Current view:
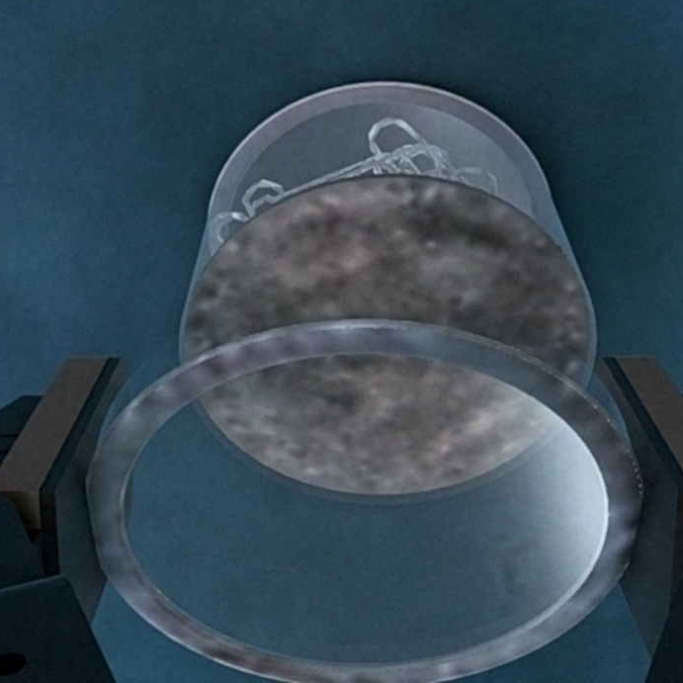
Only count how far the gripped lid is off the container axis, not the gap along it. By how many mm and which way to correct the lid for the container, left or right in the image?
3.8 mm right
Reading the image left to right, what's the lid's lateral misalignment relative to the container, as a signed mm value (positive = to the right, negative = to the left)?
-3.8 mm
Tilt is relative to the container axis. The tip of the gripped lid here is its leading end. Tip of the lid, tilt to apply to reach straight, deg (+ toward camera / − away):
-4.0°
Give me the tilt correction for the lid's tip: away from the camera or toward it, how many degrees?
Away from the camera, 4.0°
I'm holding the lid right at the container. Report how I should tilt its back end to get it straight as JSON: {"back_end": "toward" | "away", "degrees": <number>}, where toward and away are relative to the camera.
{"back_end": "toward", "degrees": 4.0}
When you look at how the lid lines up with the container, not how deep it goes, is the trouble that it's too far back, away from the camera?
No
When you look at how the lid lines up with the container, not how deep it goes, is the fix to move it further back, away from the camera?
Yes
